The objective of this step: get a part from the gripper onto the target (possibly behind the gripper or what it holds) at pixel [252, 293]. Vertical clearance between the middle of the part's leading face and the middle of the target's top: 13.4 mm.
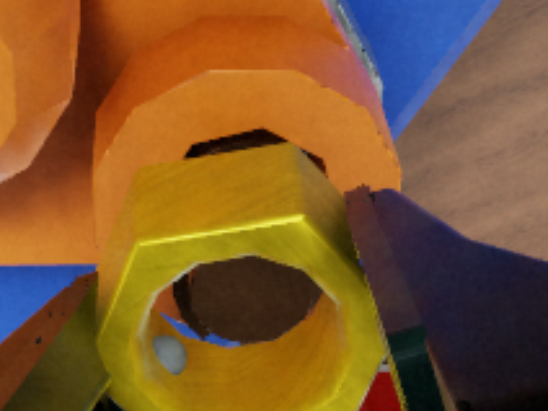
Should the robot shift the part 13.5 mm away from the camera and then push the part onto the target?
Yes. It's already straight, so go ahead.
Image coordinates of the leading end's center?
(236, 264)
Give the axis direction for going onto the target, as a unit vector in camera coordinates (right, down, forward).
[-0.08, -0.46, 0.88]
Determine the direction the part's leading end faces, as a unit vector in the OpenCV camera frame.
[-0.07, -0.45, 0.89]
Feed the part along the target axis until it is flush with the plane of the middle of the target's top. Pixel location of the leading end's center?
(231, 203)
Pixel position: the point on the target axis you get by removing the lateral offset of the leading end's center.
(259, 358)
